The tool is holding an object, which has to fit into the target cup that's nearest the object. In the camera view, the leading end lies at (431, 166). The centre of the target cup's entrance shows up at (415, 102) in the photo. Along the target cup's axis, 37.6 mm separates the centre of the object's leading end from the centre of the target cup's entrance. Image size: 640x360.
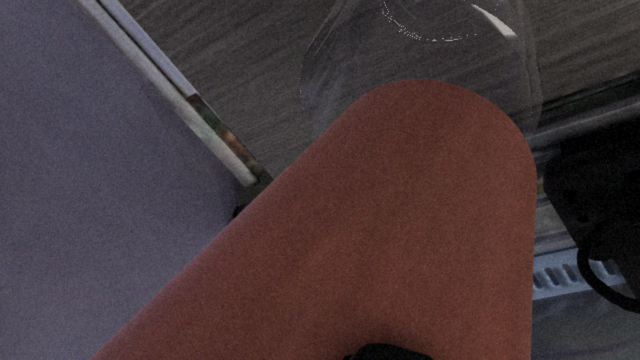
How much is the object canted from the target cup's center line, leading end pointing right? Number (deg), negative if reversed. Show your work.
Leading end at (431, 166)
50 mm back along its center line: (379, 282)
If it were straight, that would be at (408, 303)
The difference has a component of 33.3 px left
At about 4.13 px/mm, that's 33.3 / 4.13 = 8.1 mm
Its back end leans asin(8.1 / 50) = 9° that way, so its leading end points right
So: 9
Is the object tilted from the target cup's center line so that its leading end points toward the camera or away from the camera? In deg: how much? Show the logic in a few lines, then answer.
Leading end at (431, 166)
50 mm back along its center line: (379, 282)
If it were straight, that would be at (408, 303)
The difference has a component of 11.5 px toward the camera
At about 2.41 px/mm, that's 11.5 / 2.41 = 4.8 mm
Its back end leans asin(4.8 / 50) = 6° that way, so its leading end points away from the camera
So: 6 degrees away
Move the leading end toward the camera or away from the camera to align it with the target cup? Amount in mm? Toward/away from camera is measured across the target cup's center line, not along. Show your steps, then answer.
Leading end at (431, 166), target cup at (415, 102)
Gap along the axis ≈ 37.6 mm
Pushed straight in, it lands at (443, 92)
Its miss has a component of 14.5 px toward the camera
Scale that way ≈ 2.35 px/mm
Offset = 14.5 / 2.35 = 6.2 mm
So: 6.2 mm away
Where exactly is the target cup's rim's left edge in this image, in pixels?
(307, 84)
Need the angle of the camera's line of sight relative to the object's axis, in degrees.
38
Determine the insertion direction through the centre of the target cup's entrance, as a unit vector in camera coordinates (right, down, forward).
[0.23, -0.69, 0.69]
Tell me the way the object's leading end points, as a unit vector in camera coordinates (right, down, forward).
[0.38, -0.58, 0.72]
